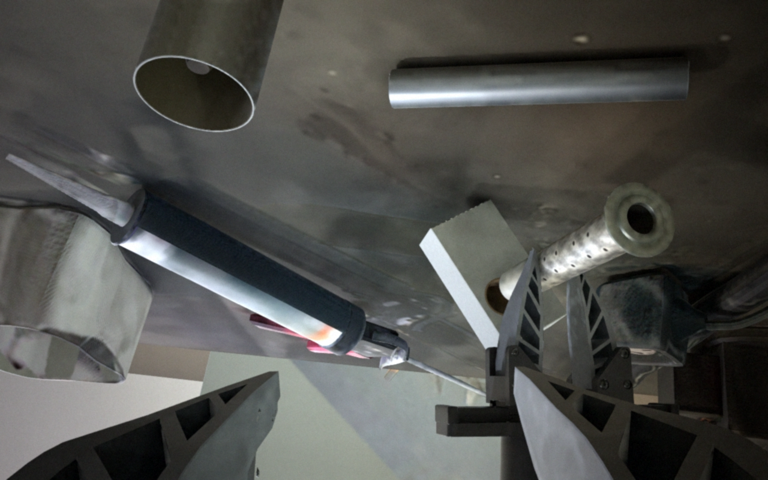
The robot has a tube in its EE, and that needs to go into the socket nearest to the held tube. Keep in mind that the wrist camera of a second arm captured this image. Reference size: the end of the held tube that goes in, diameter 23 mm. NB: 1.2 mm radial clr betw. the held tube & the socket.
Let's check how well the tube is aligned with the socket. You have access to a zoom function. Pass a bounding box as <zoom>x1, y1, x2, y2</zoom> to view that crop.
<zoom>430, 220, 560, 350</zoom>
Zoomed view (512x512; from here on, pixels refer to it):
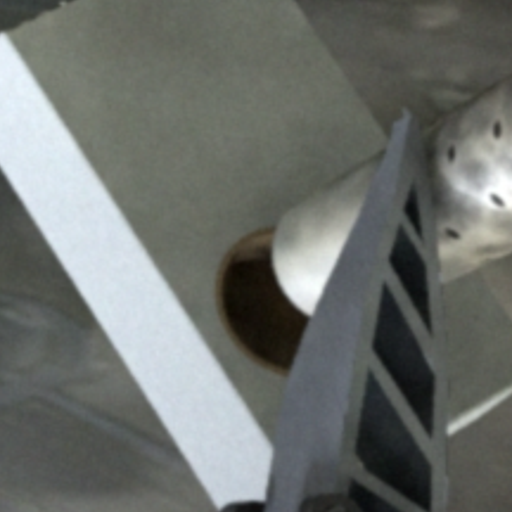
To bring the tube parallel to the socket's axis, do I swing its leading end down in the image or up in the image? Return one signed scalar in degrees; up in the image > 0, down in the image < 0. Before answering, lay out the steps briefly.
Leading end at (335,257)
50 mm back along its center line: (467,187)
If it were straight, that would be at (459,142)
The difference has a component of 43.7 px down in the image
At about 6.07 px/mm, that's 43.7 / 6.07 = 7.2 mm
Its tail end leans asin(7.2 / 50) = 8° that way, so its leading end points up in the image
So: -8
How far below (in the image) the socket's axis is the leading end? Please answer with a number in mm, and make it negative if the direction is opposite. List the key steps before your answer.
Leading end at (335,257), socket at (290,301)
Gap along the axis ≈ 20.9 mm
Pushed straight in, it lands at (290,300)
Its miss has a component of 1.4 px up in the image
Scale that way ≈ 5.42 px/mm
Offset = 1.4 / 5.42 = 0.3 mm
So: -0.3
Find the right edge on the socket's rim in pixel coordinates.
(359,307)
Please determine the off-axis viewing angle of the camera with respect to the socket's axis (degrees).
30
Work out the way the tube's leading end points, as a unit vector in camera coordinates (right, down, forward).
[-0.24, 0.27, 0.93]
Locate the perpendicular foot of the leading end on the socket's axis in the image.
(336,259)
